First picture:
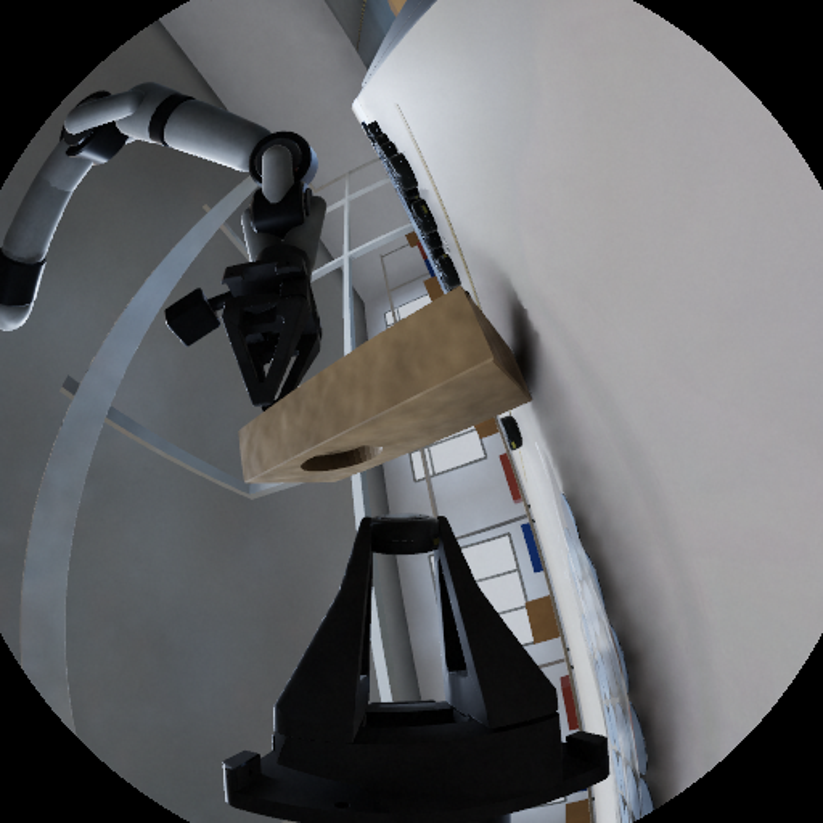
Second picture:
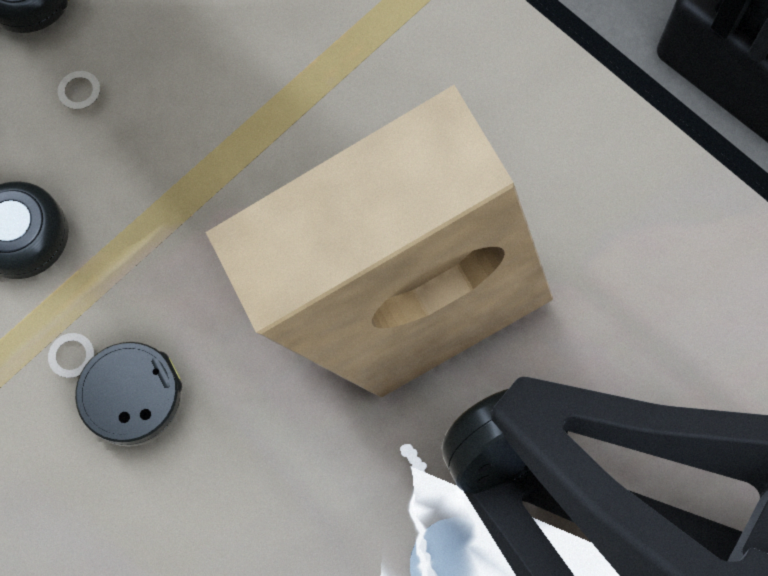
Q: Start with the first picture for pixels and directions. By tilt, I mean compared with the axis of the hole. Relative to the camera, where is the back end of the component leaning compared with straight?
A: Away from the camera

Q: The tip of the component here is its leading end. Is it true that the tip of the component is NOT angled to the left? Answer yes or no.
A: yes

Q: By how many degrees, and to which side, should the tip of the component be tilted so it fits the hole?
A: 14° to the left

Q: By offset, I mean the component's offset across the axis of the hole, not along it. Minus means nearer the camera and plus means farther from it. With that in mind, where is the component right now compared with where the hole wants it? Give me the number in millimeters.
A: -7.0 mm

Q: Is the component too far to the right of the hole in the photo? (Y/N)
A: Y

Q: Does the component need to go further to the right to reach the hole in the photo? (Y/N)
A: N
